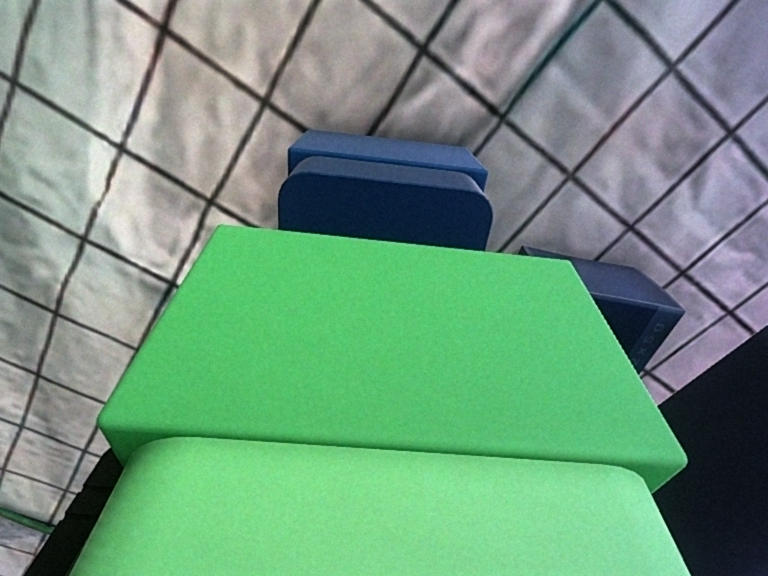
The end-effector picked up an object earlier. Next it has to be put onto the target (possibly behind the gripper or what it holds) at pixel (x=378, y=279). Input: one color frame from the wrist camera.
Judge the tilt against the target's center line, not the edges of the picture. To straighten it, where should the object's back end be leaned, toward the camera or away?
It should be leaned toward the camera.

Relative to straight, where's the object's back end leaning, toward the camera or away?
It's leaning away from the camera.
